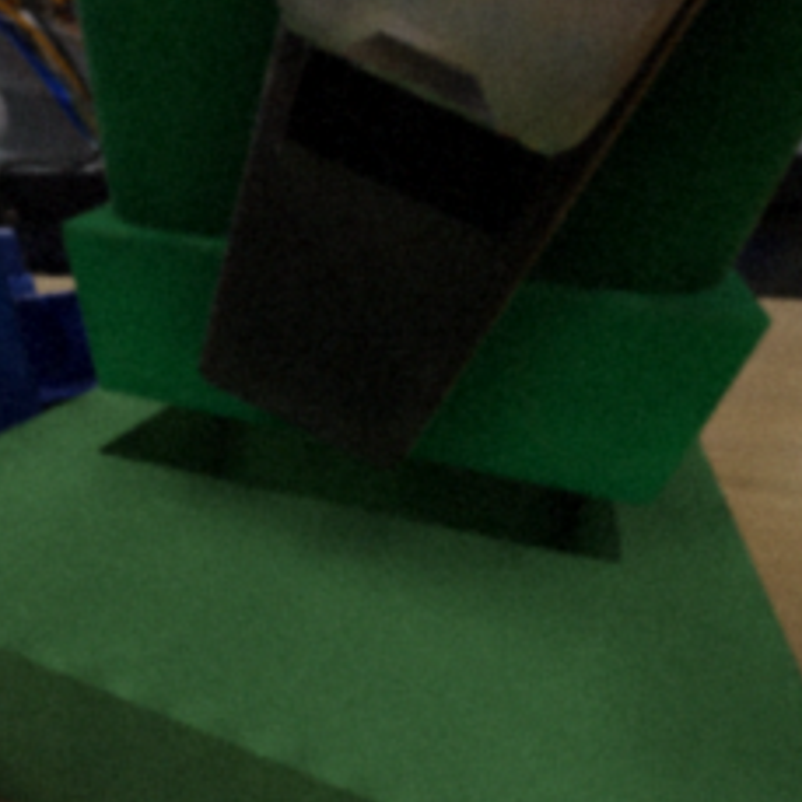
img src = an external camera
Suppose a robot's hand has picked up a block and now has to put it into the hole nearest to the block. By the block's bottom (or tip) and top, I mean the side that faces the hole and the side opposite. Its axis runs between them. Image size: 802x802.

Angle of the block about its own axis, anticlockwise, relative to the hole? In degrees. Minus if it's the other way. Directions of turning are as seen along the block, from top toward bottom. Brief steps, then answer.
Across its bottom, its midline runs from (157, 337) to (635, 425)
Matched to the hole, that would run from (167, 330) to (637, 437)
So it's rolled about 5° anticlockwise
Answer: 5
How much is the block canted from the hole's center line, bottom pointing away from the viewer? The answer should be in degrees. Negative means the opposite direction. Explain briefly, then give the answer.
Bottom at (371, 376)
10 mm back along its center line: (382, 300)
If it were straight, that would be at (377, 296)
The difference has a component of 3.0 px toward the viewer
At about 1.79 px/mm, that's 3.0 / 1.79 = 1.7 mm
Its top leans asin(1.7 / 10) = 10° that way, so its bottom points away from the viewer
Answer: 10
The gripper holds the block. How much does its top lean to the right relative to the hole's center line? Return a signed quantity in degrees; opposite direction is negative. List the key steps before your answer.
Bottom at (371, 376)
10 mm back along its center line: (382, 300)
If it were straight, that would be at (377, 296)
The difference has a component of 5.2 px to the right
At about 8.49 px/mm, that's 5.2 / 8.49 = 0.6 mm
Its top leans asin(0.6 / 10) = 3° that way, so its bottom points to the left
Answer: 3
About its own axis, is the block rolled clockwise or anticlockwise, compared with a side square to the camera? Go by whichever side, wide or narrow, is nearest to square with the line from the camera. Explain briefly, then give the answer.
Across its bottom, its midline runs from (157, 337) to (635, 425)
Square to the camera, that would run from (143, 351) to (628, 404)
So it's rolled about 9° clockwise
Answer: Clockwise
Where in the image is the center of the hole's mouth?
(353, 441)
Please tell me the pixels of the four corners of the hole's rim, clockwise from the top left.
(93, 451), (214, 376), (607, 431), (622, 566)
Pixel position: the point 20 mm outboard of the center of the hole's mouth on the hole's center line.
(362, 292)
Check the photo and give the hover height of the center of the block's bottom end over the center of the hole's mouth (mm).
9.8
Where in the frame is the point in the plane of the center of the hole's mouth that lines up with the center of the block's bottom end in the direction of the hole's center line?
(366, 444)
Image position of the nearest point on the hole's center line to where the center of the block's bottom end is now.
(357, 374)
